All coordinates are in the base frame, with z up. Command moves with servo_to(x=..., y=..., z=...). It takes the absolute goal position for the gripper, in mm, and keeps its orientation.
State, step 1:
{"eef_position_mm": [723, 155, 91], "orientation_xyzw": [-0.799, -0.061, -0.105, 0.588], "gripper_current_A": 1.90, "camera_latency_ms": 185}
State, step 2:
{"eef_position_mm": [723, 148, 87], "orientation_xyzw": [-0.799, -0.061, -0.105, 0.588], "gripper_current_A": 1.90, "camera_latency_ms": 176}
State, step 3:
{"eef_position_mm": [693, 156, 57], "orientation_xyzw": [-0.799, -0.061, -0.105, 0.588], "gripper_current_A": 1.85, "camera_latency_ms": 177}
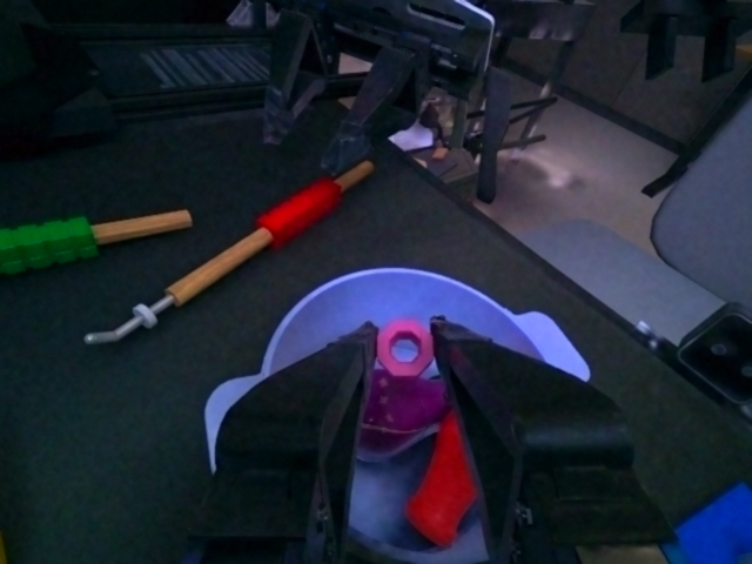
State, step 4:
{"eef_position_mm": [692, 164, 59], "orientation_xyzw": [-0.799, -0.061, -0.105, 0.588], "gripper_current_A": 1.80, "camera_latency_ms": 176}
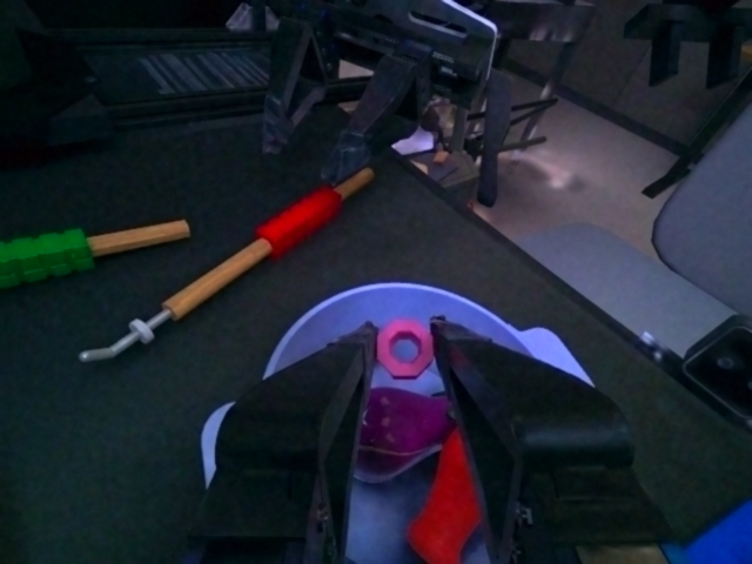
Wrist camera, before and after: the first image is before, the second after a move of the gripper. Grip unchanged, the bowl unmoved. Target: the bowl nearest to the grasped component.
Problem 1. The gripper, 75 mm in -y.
servo_to(x=692, y=89, z=59)
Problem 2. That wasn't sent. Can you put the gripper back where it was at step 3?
servo_to(x=693, y=156, z=57)
